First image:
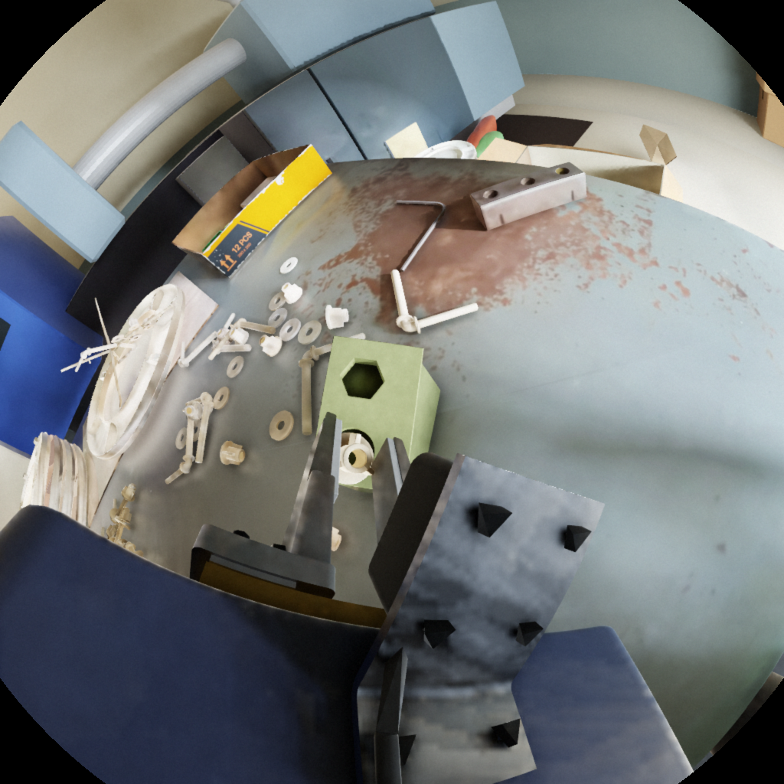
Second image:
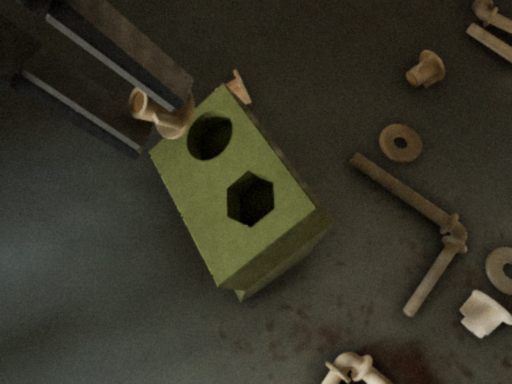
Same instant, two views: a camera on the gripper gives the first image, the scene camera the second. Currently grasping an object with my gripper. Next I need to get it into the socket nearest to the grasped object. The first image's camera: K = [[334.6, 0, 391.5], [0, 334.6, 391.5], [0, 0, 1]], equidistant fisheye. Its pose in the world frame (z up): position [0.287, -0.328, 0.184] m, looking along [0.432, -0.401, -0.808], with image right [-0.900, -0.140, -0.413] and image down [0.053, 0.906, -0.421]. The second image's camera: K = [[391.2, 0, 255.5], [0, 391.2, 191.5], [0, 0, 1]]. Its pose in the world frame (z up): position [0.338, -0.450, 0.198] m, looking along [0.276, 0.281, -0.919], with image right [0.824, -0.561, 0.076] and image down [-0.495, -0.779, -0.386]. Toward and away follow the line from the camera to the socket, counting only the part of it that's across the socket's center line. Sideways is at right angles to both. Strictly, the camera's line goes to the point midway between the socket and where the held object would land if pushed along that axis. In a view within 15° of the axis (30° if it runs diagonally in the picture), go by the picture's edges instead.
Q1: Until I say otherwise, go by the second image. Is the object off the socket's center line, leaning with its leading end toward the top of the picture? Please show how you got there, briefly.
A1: Leading end at x=175, y=110
10 mm back along its center line: x=156, y=106
If it were straight, that would be at x=160, y=99
The difference has a component of 7.7 px toward the bottom of the picture
At about 2.51 px/mm, that's 7.7 / 2.51 = 3.1 mm
Its rear end leans asin(3.1 / 10) = 18° that way, so its leading end points toward the top of the picture
Answer: yes

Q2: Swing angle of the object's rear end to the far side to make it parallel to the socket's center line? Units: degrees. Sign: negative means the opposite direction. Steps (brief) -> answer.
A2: Leading end at x=175, y=110
10 mm back along its center line: x=156, y=106
If it were straight, that would be at x=160, y=99
The difference has a component of 0.4 px to the far side
At about 1.7 px/mm, that's 0.4 / 1.7 = 0.2 mm
Its rear end leans asin(0.2 / 10) = 1° that way, so its leading end points to the near side
Answer: -1
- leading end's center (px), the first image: x=347, y=458
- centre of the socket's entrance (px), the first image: x=350, y=451
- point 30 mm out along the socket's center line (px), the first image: x=344, y=450
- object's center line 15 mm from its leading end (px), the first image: x=355, y=458
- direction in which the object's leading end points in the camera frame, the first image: [-0.34, 0.19, 0.92]
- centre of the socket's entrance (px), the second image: x=208, y=135
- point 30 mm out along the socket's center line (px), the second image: x=167, y=104
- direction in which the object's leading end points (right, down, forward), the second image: [0.62, 0.02, 0.78]
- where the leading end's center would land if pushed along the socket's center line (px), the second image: x=204, y=131
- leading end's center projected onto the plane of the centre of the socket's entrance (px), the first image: x=351, y=457

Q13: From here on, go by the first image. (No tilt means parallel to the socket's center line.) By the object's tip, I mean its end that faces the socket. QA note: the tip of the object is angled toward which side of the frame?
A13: Left

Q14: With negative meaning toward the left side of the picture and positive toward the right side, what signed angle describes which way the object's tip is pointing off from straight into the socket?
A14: -18°
